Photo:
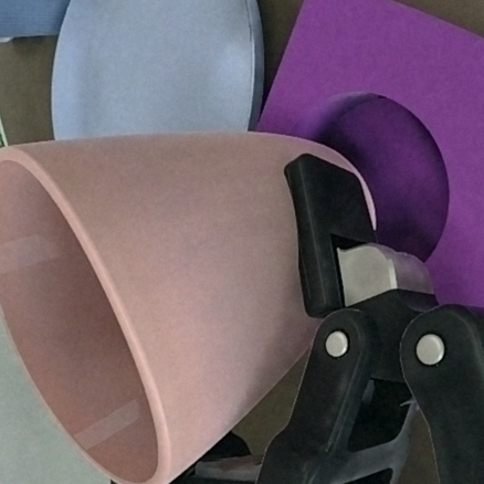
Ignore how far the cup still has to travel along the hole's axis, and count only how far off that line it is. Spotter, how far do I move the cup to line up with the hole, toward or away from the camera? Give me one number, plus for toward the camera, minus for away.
+17.7 mm
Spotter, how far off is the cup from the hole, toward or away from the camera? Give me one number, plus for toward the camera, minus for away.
-17.7 mm
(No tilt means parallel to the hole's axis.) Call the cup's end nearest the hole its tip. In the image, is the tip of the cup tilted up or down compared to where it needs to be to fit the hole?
up
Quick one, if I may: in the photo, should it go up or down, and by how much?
Up, 3.8 mm
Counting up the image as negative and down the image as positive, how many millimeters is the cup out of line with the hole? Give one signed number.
+3.8 mm
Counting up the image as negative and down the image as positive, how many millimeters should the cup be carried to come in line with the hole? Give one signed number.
-3.8 mm
